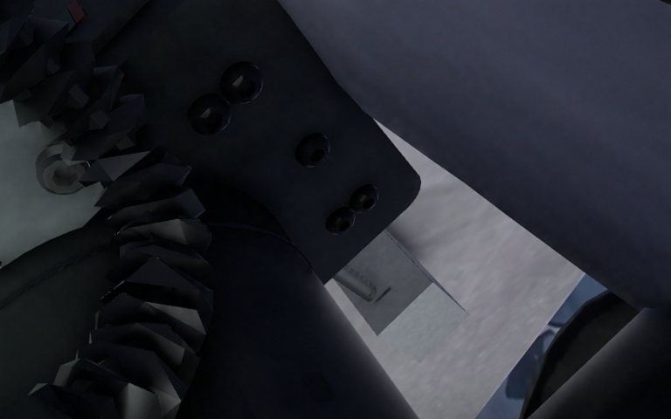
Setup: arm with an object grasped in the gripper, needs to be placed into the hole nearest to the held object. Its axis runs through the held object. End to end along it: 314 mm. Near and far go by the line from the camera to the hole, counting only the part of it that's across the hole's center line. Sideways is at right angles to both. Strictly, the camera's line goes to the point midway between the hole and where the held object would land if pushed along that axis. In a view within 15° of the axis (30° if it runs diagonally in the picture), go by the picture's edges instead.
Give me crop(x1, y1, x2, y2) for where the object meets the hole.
crop(310, 240, 410, 340)
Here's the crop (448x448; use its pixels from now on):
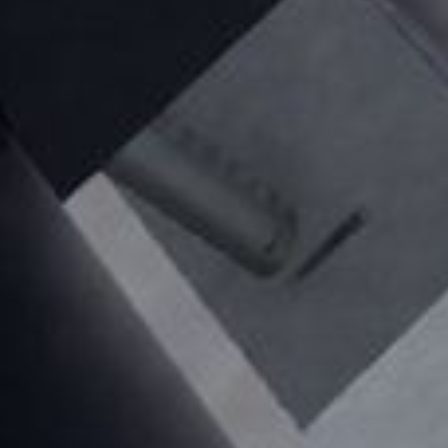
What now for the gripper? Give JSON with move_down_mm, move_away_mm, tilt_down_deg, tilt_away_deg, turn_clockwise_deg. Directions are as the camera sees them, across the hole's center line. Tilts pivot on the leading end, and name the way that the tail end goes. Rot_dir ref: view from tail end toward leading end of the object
{"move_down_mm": -3.5, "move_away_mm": -2.7, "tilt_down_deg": 0, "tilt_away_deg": 6, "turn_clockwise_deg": 0}
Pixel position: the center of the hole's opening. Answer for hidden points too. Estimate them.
(327, 246)
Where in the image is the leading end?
(289, 251)
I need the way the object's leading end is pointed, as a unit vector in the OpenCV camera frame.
[0.45, 0.40, 0.80]
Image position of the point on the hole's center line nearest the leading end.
(318, 239)
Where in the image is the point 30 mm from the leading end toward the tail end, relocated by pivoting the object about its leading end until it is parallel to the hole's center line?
(174, 167)
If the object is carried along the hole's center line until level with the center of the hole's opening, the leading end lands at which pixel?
(298, 258)
